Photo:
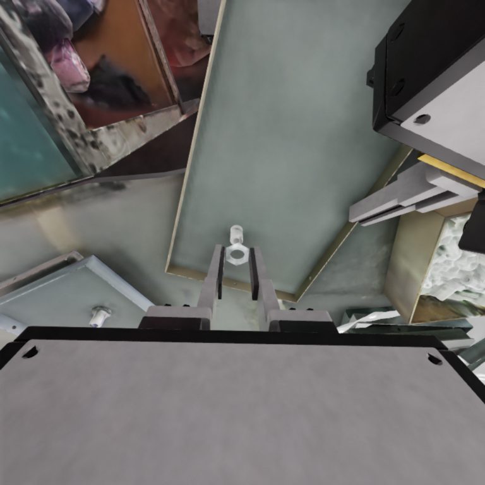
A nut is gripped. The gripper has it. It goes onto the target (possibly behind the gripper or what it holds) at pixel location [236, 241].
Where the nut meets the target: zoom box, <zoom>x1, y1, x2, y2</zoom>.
<zoom>190, 190, 290, 290</zoom>
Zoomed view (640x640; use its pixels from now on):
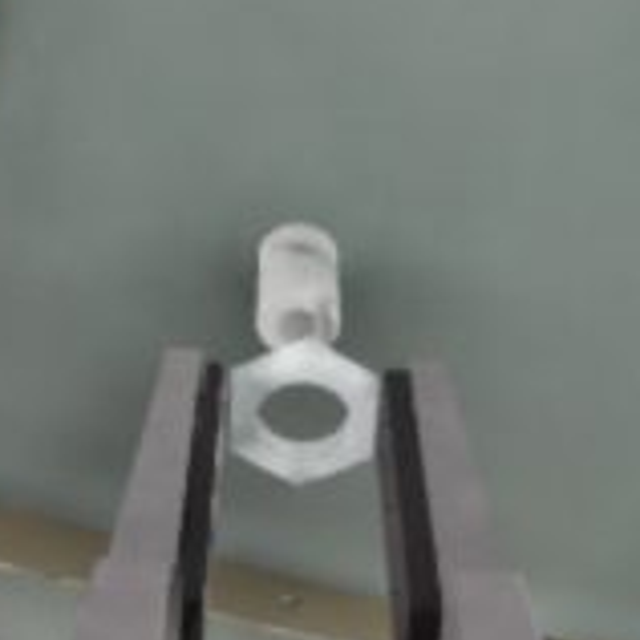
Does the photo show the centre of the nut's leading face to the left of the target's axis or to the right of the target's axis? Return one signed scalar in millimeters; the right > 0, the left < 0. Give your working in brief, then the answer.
Leading end at (303, 404), target at (298, 327)
Gap along the axis ≈ 20.5 mm
Pushed straight on, it lands at (302, 309)
Its miss has a component of 4.2 px to the right
Scale that way ≈ 7.55 px/mm
Offset = 4.2 / 7.55 = 0.6 mm
So: +0.6
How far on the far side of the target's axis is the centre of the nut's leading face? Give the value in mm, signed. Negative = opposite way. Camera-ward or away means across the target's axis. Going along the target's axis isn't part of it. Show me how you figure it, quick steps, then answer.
Leading end at (303, 404), target at (298, 327)
Gap along the axis ≈ 20.5 mm
Pushed straight on, it lands at (302, 309)
Its miss has a component of 17.5 px nearer to the camera
Scale that way ≈ 6.23 px/mm
Offset = 17.5 / 6.23 = 2.8 mm
So: -2.8
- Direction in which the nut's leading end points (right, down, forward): [-0.01, -0.53, 0.85]
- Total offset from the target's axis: 2.9 mm
